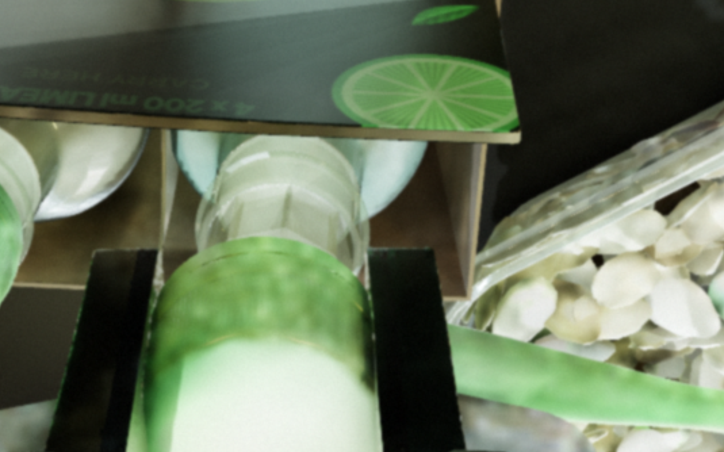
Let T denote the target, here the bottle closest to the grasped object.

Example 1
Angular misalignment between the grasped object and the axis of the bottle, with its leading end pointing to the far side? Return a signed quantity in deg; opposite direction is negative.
-3
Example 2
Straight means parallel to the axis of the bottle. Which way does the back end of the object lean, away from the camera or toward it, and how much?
Away from the camera, 3 degrees.
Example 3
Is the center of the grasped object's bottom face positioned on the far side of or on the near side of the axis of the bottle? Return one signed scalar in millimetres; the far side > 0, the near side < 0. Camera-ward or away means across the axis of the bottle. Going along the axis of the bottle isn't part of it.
-13
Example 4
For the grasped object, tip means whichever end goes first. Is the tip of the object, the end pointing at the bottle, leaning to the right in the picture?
No
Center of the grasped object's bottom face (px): (263, 332)
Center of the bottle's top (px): (274, 294)
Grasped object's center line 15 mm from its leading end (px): (261, 417)
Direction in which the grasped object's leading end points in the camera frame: [0.04, -0.50, 0.86]
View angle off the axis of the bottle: 29°
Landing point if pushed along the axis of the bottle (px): (280, 205)
